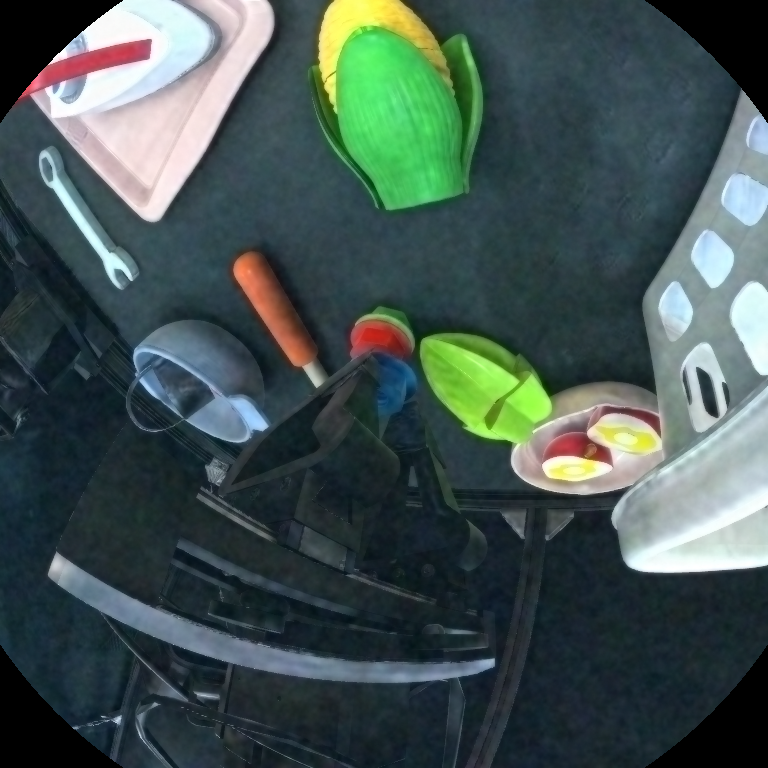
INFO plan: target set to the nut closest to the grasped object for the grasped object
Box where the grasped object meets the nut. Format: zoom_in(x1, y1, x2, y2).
zoom_in(330, 300, 470, 440)
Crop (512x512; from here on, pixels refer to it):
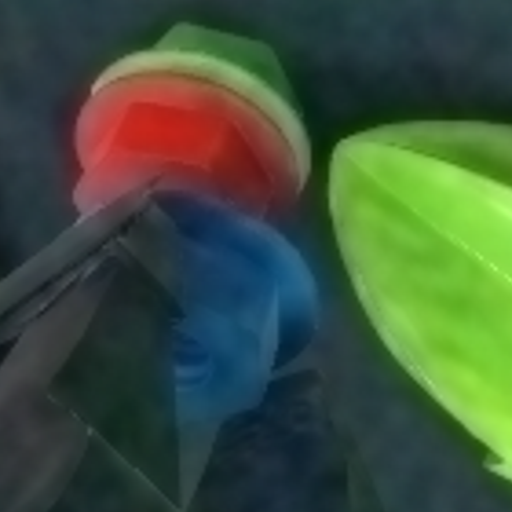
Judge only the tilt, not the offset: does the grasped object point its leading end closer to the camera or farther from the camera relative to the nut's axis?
farther
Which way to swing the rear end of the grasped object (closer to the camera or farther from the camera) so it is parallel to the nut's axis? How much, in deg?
4.2° farther
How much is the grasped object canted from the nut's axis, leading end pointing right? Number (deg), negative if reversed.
-0.8
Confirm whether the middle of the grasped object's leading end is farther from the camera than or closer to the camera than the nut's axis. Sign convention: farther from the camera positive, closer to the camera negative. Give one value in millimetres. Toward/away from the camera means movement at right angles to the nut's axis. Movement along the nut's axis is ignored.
-6
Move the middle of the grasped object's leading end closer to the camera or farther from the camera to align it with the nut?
farther
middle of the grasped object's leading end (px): (191, 283)
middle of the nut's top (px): (162, 220)
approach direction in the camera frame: [0.28, -0.76, 0.58]
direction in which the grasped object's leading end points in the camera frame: [0.25, -0.73, 0.64]
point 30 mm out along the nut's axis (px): (92, 390)
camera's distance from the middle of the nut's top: 16.6 cm
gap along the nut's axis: 13 mm
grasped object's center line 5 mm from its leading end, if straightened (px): (180, 313)
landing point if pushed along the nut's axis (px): (217, 213)
